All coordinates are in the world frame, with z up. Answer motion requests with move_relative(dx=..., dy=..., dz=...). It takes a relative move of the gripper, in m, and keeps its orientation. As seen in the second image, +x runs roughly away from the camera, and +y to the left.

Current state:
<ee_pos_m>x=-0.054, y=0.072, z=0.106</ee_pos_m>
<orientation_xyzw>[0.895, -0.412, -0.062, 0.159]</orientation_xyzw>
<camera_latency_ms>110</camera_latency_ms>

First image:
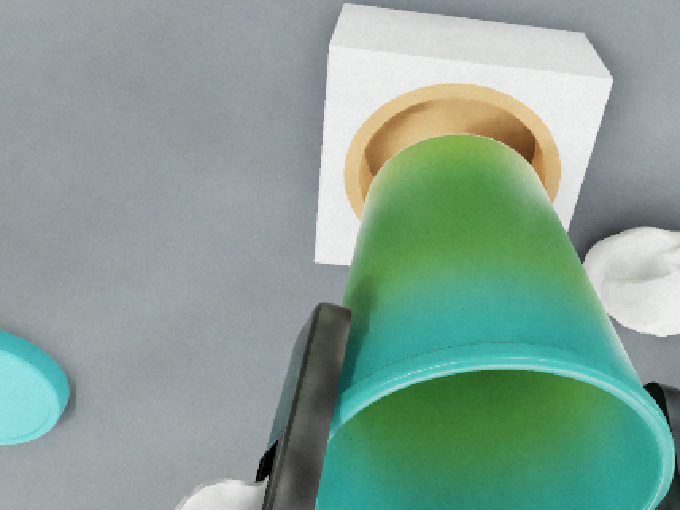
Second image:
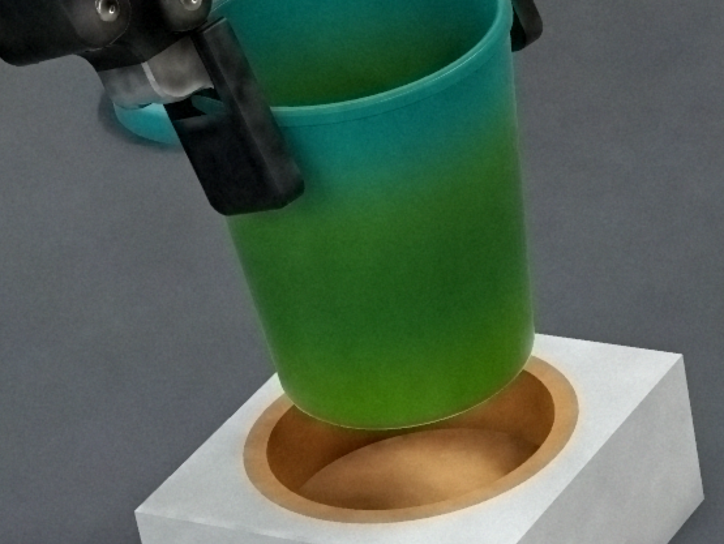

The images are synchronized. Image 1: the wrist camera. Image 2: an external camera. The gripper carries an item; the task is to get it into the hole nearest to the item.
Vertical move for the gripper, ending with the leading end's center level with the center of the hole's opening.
move_relative(dx=0.000, dy=0.000, dz=-0.016)
